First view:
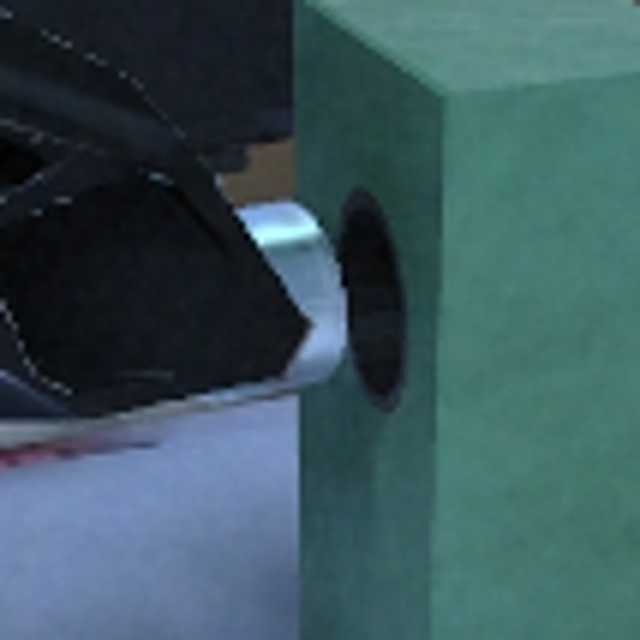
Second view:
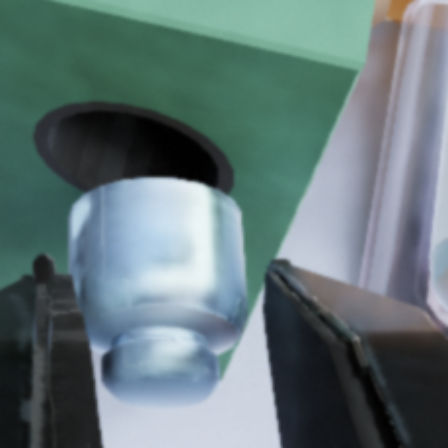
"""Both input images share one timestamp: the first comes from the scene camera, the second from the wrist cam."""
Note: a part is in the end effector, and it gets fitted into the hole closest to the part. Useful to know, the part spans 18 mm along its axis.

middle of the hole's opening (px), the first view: (370, 300)
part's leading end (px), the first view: (300, 291)
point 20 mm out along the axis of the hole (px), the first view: (164, 324)
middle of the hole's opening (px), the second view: (132, 161)
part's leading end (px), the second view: (154, 217)
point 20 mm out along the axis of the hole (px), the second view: (85, 330)
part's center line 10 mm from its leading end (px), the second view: (158, 309)
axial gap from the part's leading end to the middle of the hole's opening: 8 mm
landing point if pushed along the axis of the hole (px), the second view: (171, 153)
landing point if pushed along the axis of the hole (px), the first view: (383, 281)
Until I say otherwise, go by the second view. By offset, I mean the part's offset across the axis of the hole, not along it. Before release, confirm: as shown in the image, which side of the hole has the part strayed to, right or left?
Right
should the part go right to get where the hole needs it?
no
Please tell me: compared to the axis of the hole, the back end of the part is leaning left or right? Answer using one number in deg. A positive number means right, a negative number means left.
14
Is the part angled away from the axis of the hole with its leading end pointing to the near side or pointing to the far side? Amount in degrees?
2 degrees to the far side
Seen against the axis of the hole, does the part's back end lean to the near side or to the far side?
near side
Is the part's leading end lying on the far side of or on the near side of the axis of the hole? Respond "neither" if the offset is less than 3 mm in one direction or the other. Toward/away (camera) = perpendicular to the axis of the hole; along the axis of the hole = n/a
near side
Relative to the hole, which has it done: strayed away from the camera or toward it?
toward
